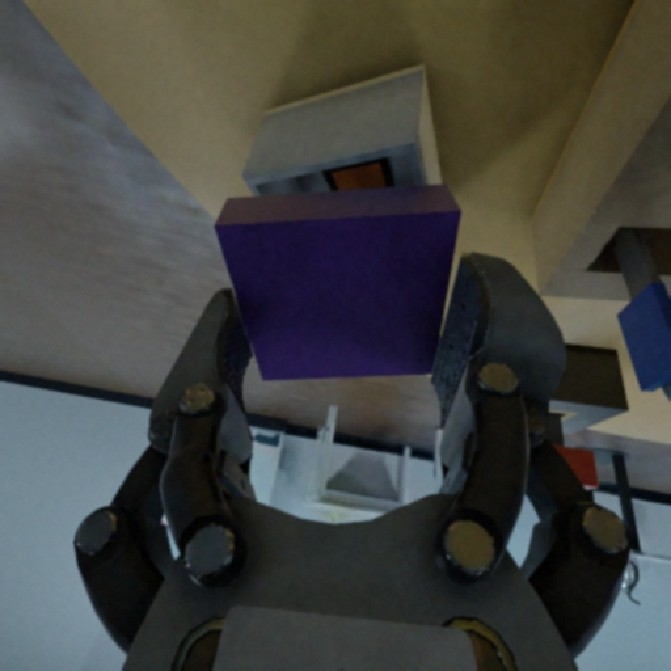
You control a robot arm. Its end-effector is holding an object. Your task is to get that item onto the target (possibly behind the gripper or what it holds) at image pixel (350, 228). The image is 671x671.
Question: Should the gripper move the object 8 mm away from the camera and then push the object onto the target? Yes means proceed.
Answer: No. That move goes the wrong way. Tilt the object's tail end 6° left and 20° away from the camera, pivoting on its leading end. Twist it 15° counterclockwise, as seen from its tail end. Move the object 8 mm toward the camera. Then push it straight on.

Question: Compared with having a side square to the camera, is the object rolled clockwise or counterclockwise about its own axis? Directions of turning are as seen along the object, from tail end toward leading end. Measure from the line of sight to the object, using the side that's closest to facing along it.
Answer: Counterclockwise

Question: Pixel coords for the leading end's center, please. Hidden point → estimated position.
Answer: (342, 281)

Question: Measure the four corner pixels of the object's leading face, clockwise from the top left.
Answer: (226, 197), (448, 183), (426, 342), (268, 349)

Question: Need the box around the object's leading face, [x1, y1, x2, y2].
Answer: [226, 183, 448, 349]

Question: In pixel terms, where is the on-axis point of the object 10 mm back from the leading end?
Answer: (342, 298)

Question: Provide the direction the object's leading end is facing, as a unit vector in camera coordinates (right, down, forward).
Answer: [0.01, -0.69, 0.72]

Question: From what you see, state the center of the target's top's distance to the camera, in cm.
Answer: 14.3 cm

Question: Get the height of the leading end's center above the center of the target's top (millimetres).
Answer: 18 mm

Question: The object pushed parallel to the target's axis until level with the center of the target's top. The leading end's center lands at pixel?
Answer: (348, 242)

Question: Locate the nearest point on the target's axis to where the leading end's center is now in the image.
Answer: (343, 268)
